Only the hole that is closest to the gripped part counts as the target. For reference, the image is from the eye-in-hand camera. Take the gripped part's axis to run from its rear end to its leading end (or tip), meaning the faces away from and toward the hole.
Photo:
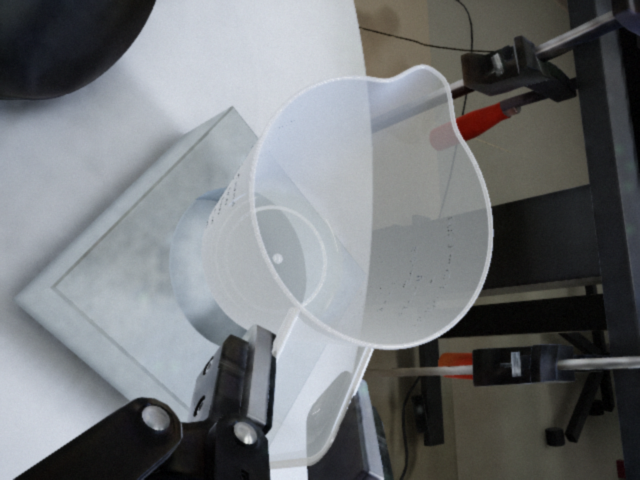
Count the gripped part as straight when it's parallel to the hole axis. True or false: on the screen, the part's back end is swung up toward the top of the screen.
True

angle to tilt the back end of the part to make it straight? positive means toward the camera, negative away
-16°

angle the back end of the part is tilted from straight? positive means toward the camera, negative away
+16°
